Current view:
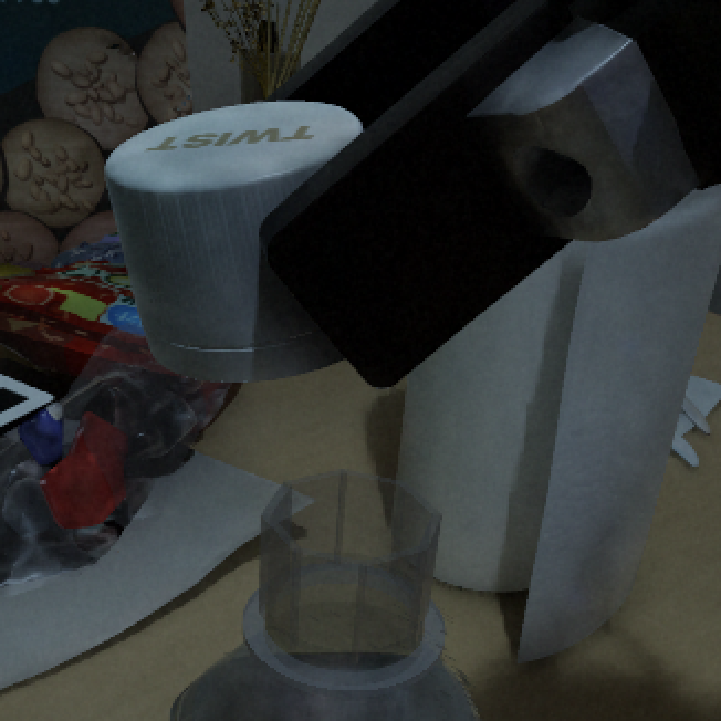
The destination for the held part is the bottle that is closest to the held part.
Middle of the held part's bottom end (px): (276, 317)
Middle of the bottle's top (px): (353, 514)
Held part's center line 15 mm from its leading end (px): (248, 198)
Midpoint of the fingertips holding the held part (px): (285, 262)
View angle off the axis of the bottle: 57.8 degrees
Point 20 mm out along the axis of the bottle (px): (363, 391)
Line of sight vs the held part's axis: 65.9 degrees
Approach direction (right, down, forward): [-0.12, 0.82, 0.56]
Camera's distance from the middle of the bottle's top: 15.5 cm
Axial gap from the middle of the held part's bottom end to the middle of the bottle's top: 32.3 mm
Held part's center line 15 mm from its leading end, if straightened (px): (279, 194)
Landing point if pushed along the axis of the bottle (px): (270, 534)
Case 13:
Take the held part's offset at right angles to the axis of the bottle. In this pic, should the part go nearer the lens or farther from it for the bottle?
Farther
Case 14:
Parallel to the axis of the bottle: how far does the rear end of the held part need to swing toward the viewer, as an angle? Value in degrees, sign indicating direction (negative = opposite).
-3.5
